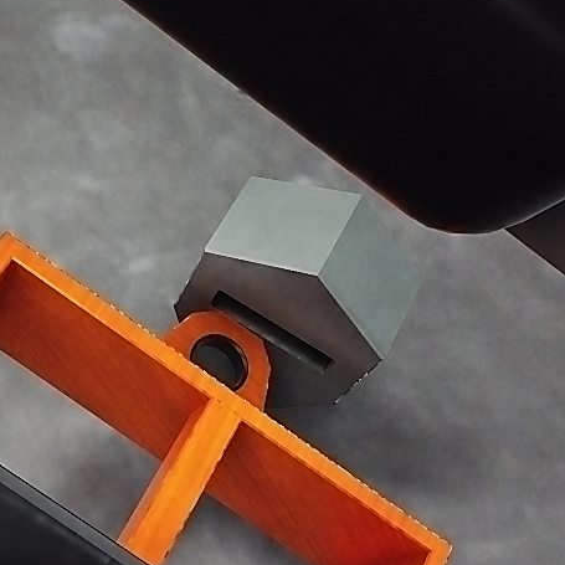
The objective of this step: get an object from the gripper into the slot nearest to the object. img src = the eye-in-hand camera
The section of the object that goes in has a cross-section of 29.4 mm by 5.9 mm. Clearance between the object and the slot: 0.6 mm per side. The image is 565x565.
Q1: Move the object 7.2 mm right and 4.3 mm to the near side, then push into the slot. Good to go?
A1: No. Twist the object 7° counterclockwise, as seen from its rear end. Then make that move, and push it straight in.
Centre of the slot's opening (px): (271, 332)
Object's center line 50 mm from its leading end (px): (133, 505)
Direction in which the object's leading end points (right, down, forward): [0.48, -0.77, 0.42]
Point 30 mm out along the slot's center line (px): (213, 435)
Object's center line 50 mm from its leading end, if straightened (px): (133, 505)
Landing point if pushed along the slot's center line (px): (238, 325)
